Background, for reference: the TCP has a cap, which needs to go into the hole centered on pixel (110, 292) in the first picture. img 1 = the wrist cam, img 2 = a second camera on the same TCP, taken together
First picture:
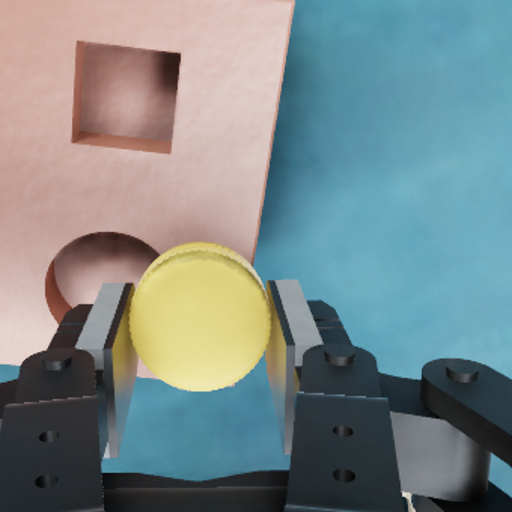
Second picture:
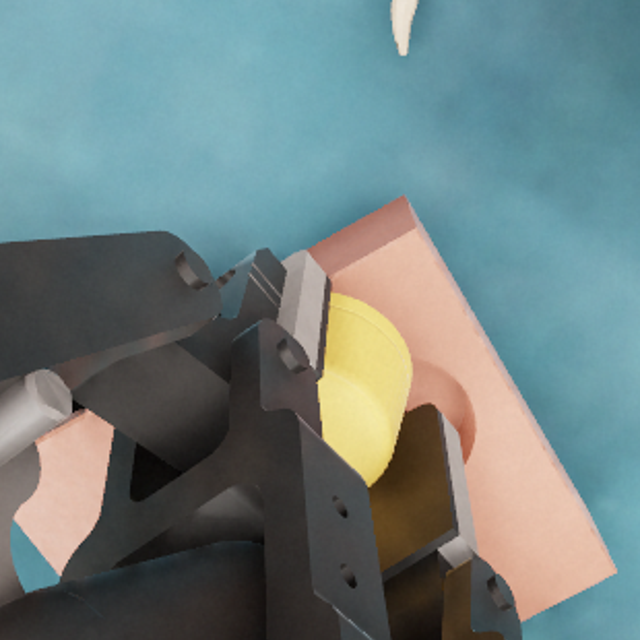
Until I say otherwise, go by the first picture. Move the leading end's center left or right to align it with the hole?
left

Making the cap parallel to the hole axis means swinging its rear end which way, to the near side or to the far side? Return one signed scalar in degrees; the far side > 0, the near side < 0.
17
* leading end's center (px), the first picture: (200, 306)
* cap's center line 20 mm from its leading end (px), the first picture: (200, 322)
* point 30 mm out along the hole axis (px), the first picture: (92, 356)
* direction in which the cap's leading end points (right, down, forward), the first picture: [-0.01, -0.07, 1.00]
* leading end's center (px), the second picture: (327, 364)
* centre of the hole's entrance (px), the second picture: (394, 432)
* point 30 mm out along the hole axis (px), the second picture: (411, 521)
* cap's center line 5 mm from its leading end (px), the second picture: (321, 381)
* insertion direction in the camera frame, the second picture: [-0.07, -0.30, 0.95]
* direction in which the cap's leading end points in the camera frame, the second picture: [0.17, -0.46, 0.87]
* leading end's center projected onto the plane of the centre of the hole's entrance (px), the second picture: (326, 348)
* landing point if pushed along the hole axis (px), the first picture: (200, 293)
